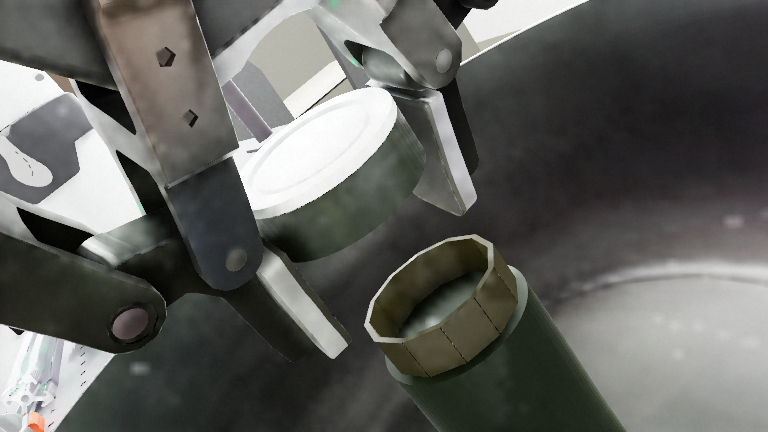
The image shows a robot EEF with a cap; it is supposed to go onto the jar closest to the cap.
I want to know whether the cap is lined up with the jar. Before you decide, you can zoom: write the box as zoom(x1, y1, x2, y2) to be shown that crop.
zoom(200, 42, 590, 432)
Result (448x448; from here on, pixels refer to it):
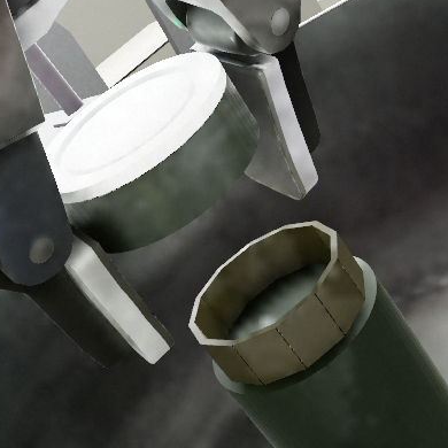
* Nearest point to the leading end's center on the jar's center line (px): (178, 172)
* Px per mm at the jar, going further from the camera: 2.3
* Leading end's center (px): (168, 177)
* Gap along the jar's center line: 28.8 mm

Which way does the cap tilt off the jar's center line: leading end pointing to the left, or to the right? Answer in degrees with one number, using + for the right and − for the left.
-1.2

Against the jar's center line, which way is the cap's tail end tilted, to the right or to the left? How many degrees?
Right, 1.2°

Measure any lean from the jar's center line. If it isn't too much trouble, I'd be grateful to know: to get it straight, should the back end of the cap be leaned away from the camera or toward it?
Away

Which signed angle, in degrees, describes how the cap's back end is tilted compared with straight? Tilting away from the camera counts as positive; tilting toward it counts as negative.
-7.9°

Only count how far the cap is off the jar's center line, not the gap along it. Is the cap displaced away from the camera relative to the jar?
Yes

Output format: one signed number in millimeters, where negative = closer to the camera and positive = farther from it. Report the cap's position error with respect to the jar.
1.2
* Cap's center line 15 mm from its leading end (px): (123, 116)
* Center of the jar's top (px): (260, 279)
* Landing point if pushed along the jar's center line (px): (250, 283)
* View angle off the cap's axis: 65.9°
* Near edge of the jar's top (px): (290, 316)

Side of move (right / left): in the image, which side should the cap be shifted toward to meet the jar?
Right

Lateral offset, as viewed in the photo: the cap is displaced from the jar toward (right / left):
Left
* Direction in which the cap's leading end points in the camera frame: [0.52, 0.72, 0.47]
